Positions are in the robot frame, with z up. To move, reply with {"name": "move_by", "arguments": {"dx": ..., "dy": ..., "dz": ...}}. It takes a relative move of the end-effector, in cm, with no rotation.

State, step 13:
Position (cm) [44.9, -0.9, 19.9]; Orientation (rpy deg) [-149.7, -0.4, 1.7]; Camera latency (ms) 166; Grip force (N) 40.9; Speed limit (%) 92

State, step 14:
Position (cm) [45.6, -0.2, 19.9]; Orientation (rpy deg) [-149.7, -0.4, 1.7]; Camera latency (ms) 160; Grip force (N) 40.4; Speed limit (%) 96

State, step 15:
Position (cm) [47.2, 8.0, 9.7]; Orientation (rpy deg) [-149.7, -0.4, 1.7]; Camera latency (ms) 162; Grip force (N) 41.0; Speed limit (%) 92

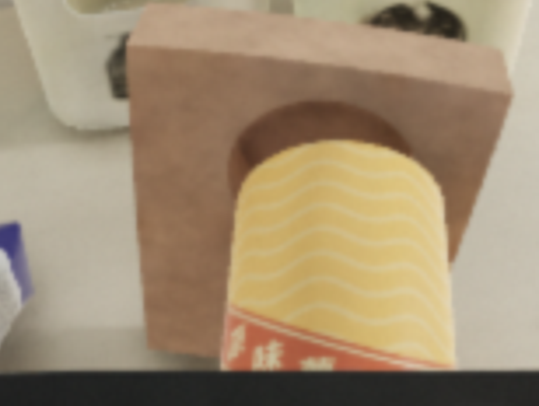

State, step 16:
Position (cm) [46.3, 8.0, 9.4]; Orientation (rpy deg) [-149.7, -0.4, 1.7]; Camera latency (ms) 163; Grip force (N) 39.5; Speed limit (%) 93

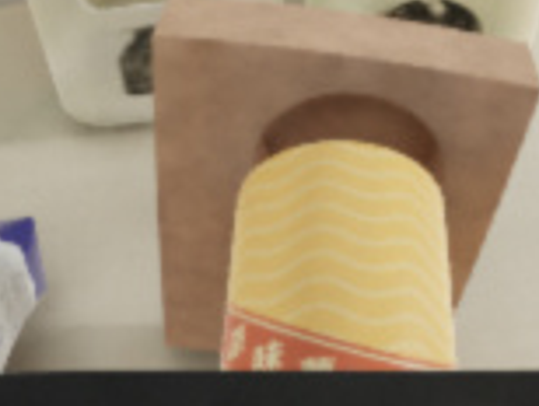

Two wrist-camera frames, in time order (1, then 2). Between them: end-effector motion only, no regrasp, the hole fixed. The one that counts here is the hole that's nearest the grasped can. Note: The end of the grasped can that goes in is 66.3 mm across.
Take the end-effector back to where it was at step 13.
{"name": "move_by", "arguments": {"dx": -1.4, "dy": -8.9, "dz": 10.5}}
